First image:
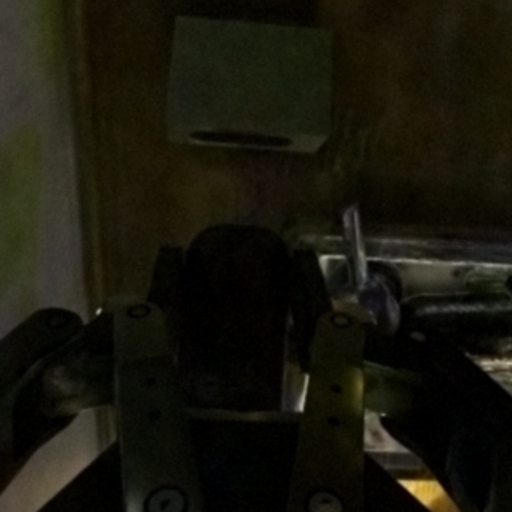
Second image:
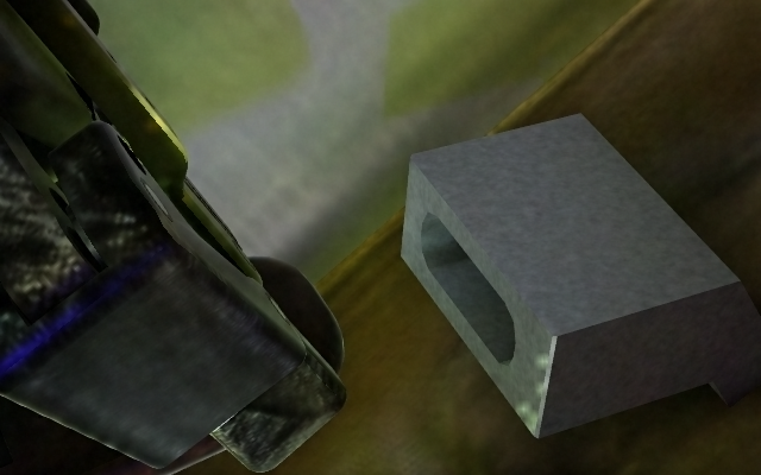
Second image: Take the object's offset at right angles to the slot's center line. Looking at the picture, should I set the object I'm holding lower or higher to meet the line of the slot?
lower
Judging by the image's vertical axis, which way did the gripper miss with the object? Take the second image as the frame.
Up
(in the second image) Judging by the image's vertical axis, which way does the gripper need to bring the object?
Down
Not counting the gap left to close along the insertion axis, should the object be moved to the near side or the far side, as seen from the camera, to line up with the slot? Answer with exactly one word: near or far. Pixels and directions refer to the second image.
far
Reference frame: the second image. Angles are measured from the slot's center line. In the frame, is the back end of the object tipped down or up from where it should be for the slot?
down
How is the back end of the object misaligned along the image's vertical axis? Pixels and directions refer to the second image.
Tilted down
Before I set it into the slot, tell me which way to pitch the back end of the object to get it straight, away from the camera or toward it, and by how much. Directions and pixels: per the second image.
Toward the camera by 8°
